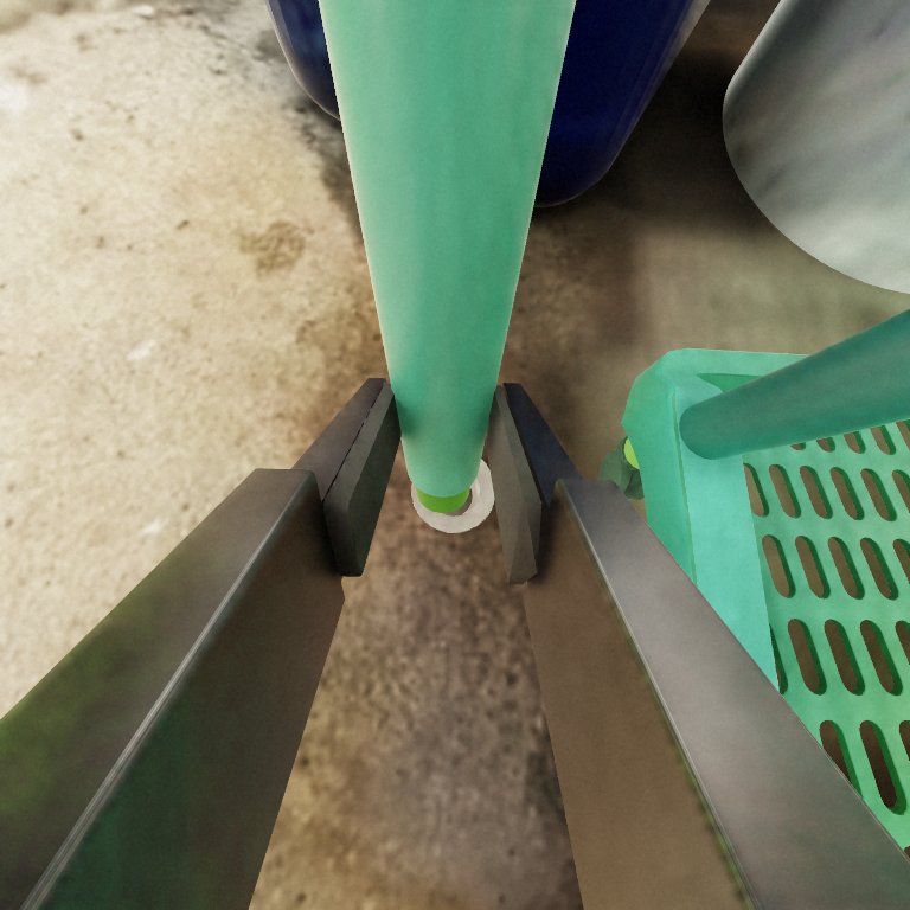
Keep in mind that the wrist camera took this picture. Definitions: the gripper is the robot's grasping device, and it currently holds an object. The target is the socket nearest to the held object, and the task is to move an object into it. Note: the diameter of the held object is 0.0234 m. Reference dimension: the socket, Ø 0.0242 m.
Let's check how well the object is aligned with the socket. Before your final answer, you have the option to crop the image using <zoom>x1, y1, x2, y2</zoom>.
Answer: <zoom>300, 310, 630, 640</zoom>
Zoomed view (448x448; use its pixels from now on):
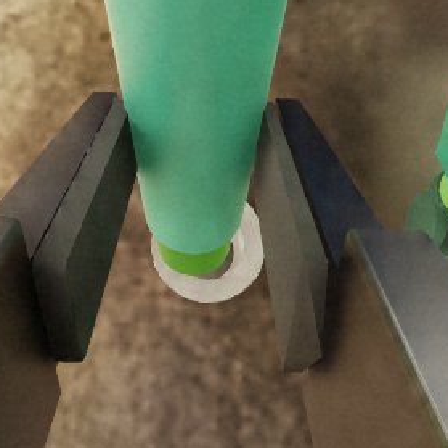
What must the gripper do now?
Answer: Swing the object's tail end 20° toward the bottom of the picture, pivoting on its lower end. Shift the object 5 mm to the right and 2 mm toward the top of the picture. Then guide it straight in.
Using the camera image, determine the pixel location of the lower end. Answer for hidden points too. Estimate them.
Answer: (193, 242)
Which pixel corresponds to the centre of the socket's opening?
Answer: (208, 243)
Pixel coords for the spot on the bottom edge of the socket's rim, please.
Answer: (208, 280)
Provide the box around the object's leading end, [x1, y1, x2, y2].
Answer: [157, 210, 230, 277]
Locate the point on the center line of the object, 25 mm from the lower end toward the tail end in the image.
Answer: (194, 194)
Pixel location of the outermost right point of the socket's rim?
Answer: (244, 243)
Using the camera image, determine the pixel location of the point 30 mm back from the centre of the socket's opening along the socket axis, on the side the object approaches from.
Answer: (212, 233)
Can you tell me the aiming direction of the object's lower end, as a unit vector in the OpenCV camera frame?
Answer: [-0.04, 0.52, 0.85]
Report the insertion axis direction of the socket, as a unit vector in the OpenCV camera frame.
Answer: [-0.04, 0.20, 0.98]
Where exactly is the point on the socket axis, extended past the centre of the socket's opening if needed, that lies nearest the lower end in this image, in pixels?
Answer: (212, 234)
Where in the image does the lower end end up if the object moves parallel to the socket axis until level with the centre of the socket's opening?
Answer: (194, 250)
